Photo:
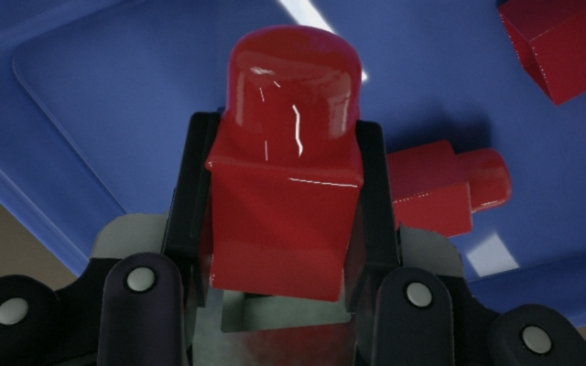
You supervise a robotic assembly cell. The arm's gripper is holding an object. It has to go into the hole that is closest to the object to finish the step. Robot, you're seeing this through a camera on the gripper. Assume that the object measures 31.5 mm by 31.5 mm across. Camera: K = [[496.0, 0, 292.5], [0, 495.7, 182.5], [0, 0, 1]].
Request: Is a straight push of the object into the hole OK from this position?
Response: Not yet. Swing the object's rear end 10 deg to the left, pivoting on its leading end. Turn it 7 deg anticlockwise, as seen from its rear end. Then push it straight in.
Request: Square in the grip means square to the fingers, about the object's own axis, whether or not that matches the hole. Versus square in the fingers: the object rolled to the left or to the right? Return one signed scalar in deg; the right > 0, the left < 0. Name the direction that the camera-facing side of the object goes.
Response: -5
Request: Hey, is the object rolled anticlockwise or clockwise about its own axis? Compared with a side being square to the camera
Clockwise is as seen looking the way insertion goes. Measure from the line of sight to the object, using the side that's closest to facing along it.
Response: clockwise
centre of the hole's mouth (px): (284, 275)
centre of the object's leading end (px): (281, 248)
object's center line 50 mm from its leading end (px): (294, 75)
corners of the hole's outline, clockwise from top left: (228, 237), (337, 227), (351, 321), (220, 333)
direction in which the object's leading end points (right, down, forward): [-0.07, 0.78, 0.63]
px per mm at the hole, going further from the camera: 2.8
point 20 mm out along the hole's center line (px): (275, 225)
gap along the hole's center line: 11 mm
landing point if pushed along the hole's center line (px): (285, 276)
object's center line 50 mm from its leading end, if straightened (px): (252, 78)
